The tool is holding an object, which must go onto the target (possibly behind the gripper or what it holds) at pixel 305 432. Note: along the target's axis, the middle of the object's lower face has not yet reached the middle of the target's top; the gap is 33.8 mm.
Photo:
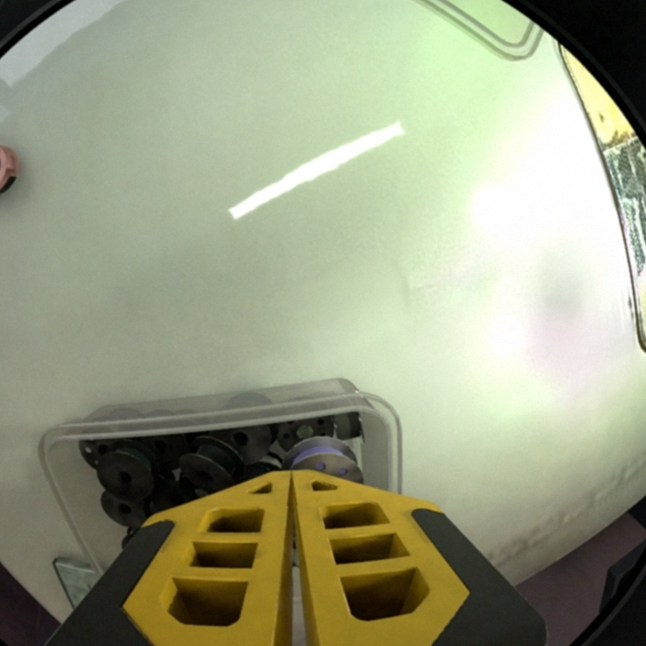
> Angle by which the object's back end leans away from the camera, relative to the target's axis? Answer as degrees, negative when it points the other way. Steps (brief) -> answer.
If it were straight, the object would be seen about 35° from end-on
It's seen about 34° from end-on
Its back end leans 35 - 34 = 1° nearer to the camera, so its leading end points further from the camera
So: -1
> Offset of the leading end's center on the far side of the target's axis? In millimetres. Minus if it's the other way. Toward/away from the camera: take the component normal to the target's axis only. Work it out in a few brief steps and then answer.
Leading end at (319, 469), target at (305, 432)
Gap along the axis ≈ 33.8 mm
Pushed straight on, it lands at (309, 415)
Its miss has a component of 16.3 px nearer to the camera
Scale that way ≈ 2.49 px/mm
Offset = 16.3 / 2.49 = 6.5 mm
So: -6.5
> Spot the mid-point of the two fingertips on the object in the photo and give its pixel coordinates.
(292, 487)
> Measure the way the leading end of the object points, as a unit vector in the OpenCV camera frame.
[-0.04, -0.22, 0.98]
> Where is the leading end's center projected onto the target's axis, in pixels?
(313, 489)
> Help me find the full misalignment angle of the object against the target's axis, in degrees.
1°
